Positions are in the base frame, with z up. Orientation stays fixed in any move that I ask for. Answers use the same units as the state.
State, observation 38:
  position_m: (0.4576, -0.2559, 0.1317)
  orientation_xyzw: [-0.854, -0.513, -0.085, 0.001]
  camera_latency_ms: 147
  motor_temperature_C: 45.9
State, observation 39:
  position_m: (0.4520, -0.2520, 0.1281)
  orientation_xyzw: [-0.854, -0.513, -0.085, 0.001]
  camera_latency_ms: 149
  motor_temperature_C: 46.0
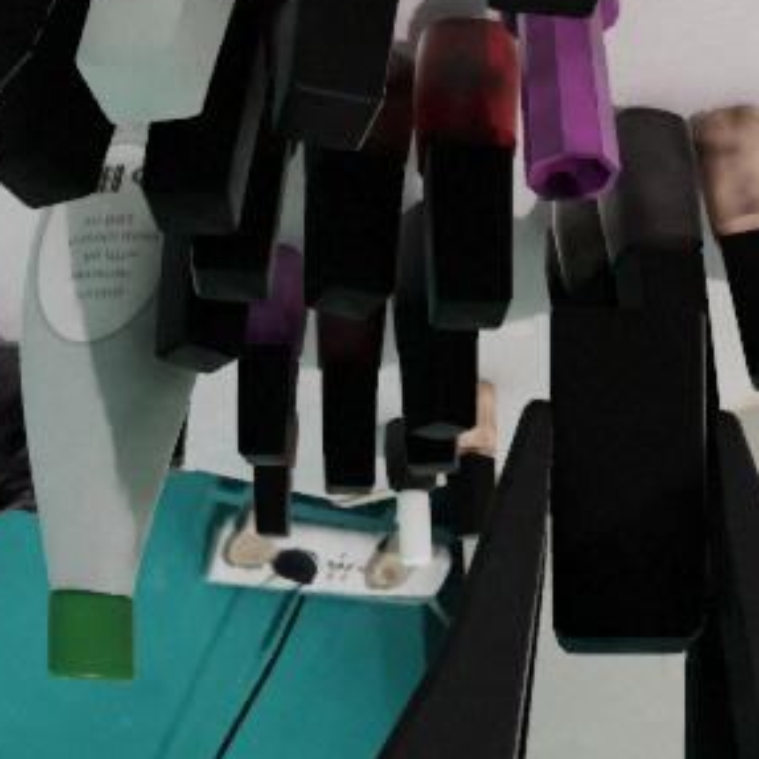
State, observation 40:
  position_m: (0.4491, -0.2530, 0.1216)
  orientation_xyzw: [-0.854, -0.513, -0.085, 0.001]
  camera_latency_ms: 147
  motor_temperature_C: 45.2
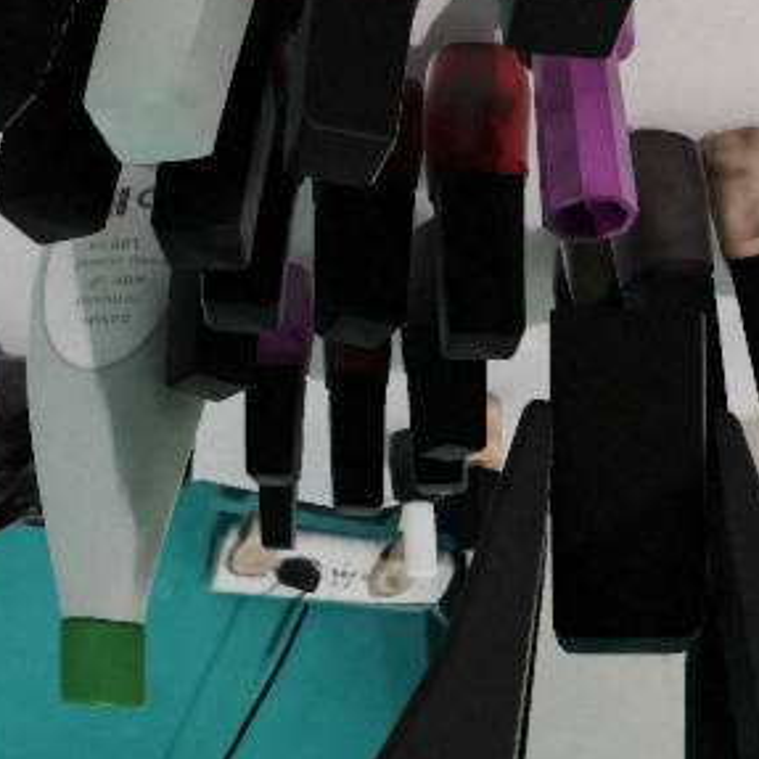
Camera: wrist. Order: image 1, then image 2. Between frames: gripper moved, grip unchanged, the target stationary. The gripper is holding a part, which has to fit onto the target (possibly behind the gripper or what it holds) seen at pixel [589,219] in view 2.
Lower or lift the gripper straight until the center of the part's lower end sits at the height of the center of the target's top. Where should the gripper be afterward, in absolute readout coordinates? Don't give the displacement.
(0.4491, -0.2530, 0.0965)
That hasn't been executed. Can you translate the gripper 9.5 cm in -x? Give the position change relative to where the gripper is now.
(-0.0950, 0.0000, 0.0000)
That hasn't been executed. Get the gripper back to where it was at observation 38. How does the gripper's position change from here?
(0.0085, -0.0029, 0.0101)
